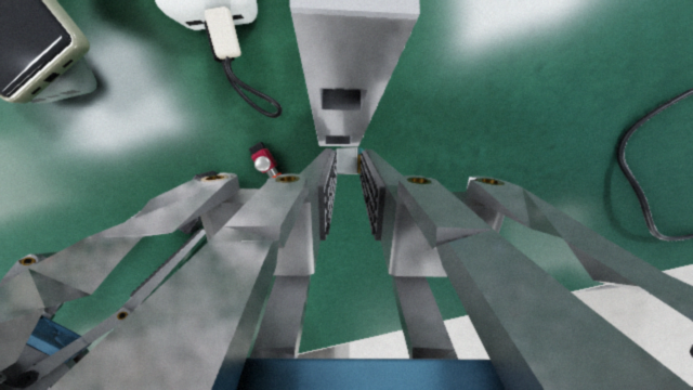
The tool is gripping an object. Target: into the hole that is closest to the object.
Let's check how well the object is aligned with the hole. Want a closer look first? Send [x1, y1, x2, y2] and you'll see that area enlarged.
[310, 100, 420, 210]
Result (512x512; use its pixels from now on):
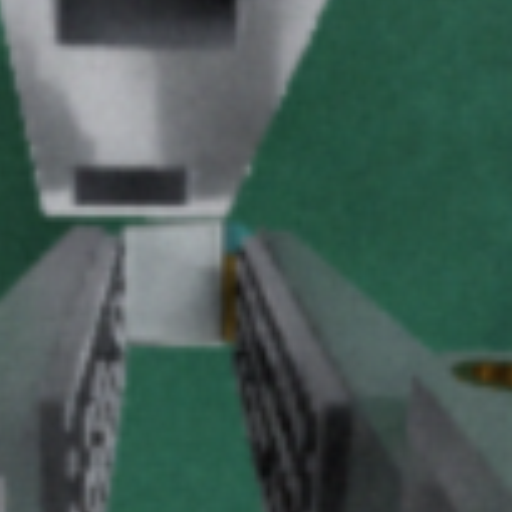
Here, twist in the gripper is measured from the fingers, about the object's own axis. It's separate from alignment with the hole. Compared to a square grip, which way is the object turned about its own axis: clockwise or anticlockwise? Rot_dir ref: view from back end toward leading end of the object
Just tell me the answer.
anticlockwise
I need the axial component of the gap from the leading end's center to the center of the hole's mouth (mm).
7 mm
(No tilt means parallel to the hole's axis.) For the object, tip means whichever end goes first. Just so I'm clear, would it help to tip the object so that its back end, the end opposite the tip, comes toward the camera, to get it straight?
Yes
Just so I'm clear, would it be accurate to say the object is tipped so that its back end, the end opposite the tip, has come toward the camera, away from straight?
No
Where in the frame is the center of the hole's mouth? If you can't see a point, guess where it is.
x=133, y=187
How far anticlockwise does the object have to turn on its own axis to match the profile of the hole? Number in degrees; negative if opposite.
-20
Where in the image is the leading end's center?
x=189, y=226
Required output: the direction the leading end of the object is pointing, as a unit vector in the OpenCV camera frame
[-0.03, -0.99, -0.13]
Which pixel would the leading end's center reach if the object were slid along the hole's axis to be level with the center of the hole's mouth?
x=188, y=176
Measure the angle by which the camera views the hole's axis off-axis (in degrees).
72°
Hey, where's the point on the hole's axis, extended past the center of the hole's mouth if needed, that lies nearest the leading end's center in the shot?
x=133, y=235
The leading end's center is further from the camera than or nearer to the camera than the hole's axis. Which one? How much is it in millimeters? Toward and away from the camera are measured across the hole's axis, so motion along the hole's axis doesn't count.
Hard to tell from this view: somewhere between 13 mm nearer and 2 mm nearer. A closer look or another angle would help.
